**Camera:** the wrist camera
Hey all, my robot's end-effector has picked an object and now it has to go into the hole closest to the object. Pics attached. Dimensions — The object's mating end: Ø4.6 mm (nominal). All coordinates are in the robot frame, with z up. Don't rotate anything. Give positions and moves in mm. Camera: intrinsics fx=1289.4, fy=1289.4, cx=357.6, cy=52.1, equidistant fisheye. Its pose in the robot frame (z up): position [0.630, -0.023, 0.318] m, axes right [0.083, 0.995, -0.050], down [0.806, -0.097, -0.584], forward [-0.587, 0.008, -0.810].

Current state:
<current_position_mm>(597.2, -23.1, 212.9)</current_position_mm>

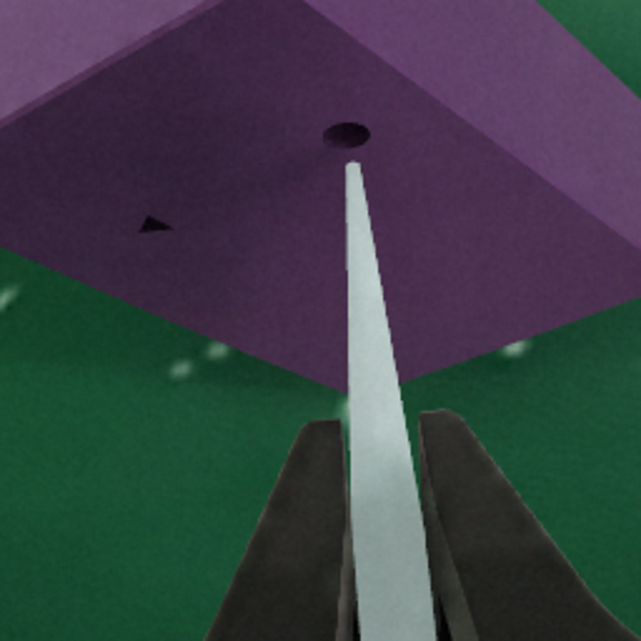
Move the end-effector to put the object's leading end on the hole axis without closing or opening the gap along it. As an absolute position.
(597.2, -23.5, 213.4)
